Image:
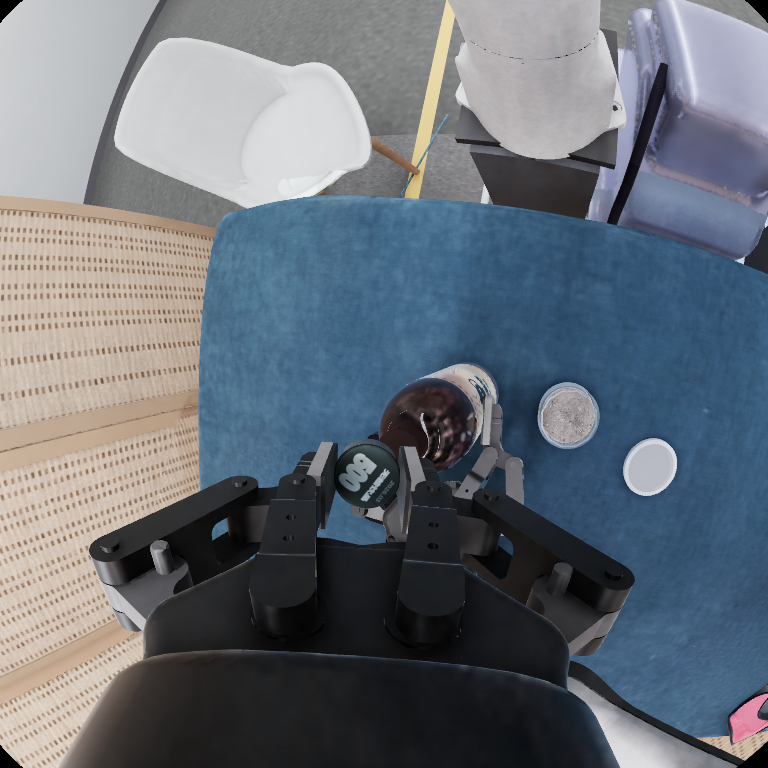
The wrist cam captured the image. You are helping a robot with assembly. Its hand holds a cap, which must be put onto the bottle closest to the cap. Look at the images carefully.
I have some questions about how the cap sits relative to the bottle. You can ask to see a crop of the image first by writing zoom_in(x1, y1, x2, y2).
zoom_in(310, 390, 430, 510)
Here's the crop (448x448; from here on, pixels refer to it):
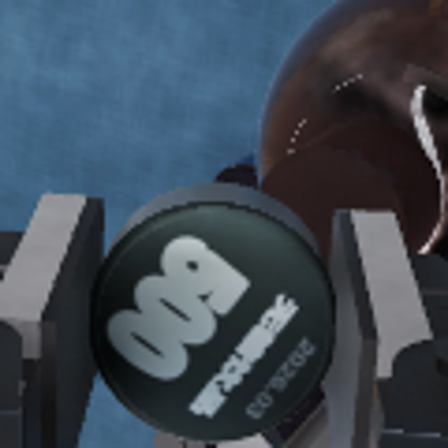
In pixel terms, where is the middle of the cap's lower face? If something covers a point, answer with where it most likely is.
(215, 295)
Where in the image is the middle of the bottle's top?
(328, 225)
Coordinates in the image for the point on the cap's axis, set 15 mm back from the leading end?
(212, 326)
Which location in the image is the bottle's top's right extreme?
(407, 236)
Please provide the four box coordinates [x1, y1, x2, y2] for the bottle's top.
[254, 146, 406, 303]
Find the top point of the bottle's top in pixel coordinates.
(329, 146)
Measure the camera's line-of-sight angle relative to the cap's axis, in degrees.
13.4°
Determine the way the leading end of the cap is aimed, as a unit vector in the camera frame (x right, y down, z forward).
[-0.03, 0.00, 1.00]
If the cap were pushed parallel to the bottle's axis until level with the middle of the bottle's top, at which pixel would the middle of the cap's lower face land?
(332, 208)
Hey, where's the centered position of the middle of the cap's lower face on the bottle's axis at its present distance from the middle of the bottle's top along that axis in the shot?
(211, 315)
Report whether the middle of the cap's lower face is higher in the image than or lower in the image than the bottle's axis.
higher
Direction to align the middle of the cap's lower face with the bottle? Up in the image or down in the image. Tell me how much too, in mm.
down, 2.8 mm
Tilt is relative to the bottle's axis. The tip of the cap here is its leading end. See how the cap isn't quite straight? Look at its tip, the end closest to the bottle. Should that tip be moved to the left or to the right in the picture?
Right
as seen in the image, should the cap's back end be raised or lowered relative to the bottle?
it should be lowered.
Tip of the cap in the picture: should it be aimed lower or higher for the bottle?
higher
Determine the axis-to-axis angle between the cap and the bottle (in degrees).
27.3°
